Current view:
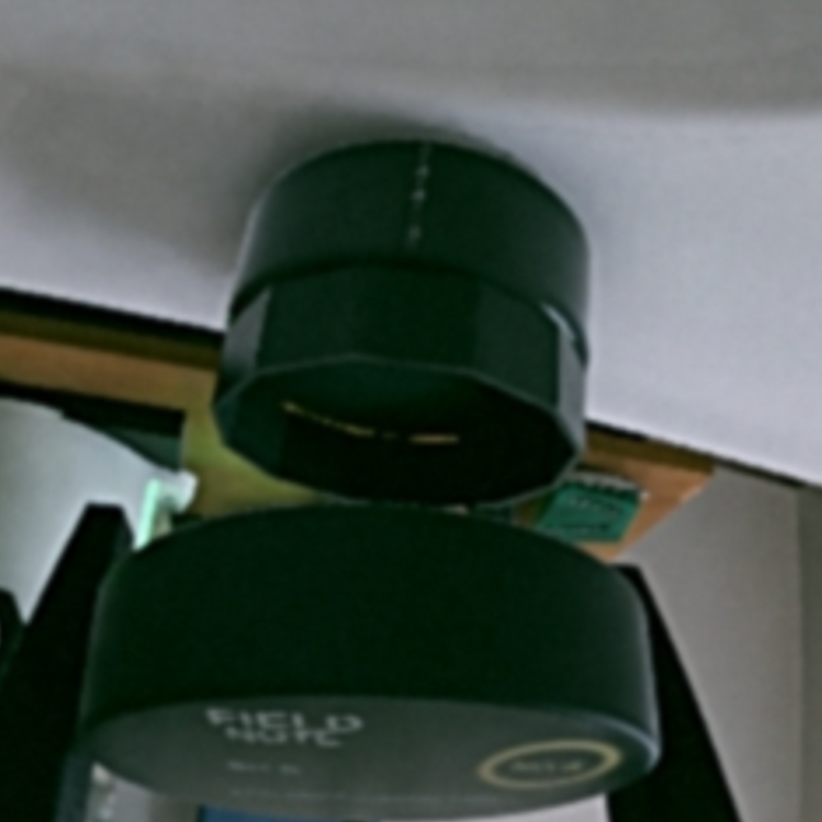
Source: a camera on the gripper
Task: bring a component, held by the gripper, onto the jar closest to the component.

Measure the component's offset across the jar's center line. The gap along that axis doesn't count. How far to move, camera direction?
25 mm away from the camera.
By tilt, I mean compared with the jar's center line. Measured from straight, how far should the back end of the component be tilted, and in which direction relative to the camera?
12°, away from the camera
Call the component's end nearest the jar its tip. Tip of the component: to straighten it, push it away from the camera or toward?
Toward
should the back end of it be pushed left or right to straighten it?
left
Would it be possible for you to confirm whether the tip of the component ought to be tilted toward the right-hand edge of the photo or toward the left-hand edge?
It ought to be tilted toward the right-hand edge.
